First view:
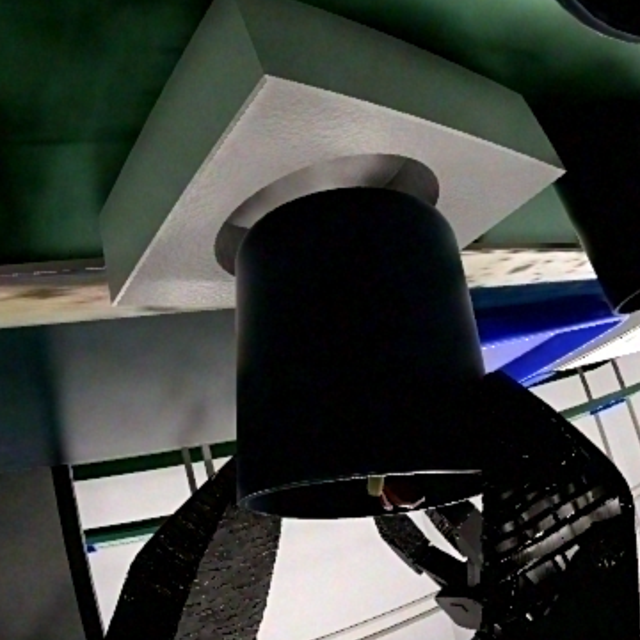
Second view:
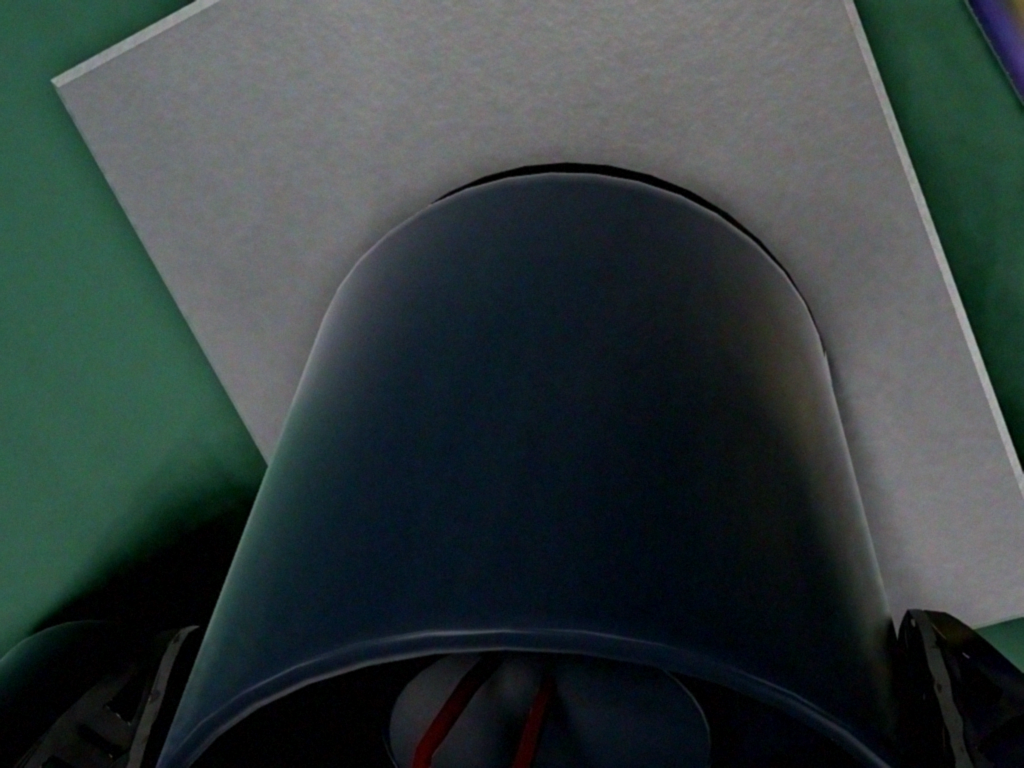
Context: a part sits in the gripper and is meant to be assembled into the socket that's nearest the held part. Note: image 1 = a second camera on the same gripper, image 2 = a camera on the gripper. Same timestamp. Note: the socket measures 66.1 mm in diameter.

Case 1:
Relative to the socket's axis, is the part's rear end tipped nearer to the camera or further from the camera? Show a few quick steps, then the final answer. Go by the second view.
If it were straight, the part would be seen about 25° from end-on
It's seen about 36° from end-on
Its rear end leans 36 - 25 = 11° further from the camera, so its leading end points nearer to the camera
Answer: further
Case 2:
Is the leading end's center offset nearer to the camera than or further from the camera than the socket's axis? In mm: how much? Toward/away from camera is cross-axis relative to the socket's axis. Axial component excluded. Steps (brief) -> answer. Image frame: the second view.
The second view: leading end at [566, 395], socket at [574, 411]
The first view: leading end at [346, 255], socket at [329, 227]
Let g be the gap along the axis, d the offset away from the second view's camera, and s the offset to the right in the second view
s ≈ -1.7 mm
In the second view it looks -1.6 mm out along the axis: 0.43 g + 0.9 d + 0.01 s = -1.6
In the first view it looks 8.9 mm out along the axis: 0.89 g - 0.46 d + 0.01 s = 8.9
Solving: g = 7.3 mm, d = -5.2 mm
Answer: 5.2 mm nearer
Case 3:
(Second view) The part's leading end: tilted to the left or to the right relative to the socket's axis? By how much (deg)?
10° left
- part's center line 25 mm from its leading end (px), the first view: [355, 334]
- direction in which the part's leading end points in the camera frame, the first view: [-0.02, -0.88, 0.47]
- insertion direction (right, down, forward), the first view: [-0.24, -0.90, 0.36]
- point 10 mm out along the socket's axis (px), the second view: [562, 443]
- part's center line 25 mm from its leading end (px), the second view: [559, 530]
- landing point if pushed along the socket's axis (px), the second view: [574, 373]
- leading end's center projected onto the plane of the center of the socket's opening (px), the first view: [338, 233]
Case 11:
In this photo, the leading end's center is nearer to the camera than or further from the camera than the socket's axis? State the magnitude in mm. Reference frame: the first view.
5.2 mm further
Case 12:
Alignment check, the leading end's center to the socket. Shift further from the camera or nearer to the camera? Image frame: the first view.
nearer
